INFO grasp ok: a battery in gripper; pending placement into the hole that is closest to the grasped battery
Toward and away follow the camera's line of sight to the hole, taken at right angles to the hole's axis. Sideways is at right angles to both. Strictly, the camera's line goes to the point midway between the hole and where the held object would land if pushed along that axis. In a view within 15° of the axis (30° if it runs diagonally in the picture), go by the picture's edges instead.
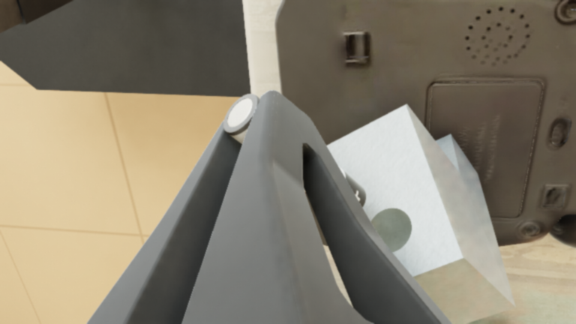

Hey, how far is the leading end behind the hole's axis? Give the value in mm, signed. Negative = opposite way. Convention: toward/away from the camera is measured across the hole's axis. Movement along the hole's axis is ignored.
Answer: 8.8
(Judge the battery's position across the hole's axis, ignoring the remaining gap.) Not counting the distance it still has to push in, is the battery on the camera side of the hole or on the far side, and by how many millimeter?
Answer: On the far side, 8.8 mm.
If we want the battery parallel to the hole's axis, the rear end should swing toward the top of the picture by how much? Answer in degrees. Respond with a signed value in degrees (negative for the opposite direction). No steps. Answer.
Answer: 0
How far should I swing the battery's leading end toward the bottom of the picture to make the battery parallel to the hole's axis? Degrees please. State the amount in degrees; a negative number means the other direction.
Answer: 0
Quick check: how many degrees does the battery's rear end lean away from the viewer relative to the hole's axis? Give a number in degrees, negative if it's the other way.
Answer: 8
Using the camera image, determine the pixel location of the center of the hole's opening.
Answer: (389, 230)
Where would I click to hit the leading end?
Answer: (353, 204)
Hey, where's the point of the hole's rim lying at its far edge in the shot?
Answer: (373, 217)
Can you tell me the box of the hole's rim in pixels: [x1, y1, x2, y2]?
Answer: [367, 208, 411, 253]
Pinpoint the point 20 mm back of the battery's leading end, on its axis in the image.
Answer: (307, 167)
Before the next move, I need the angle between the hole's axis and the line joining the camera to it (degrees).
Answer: 32°
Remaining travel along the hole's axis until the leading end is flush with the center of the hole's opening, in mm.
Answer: 7.6 mm
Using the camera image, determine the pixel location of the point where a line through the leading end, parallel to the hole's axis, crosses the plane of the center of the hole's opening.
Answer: (366, 214)
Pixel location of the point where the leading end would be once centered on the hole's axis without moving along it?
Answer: (376, 219)
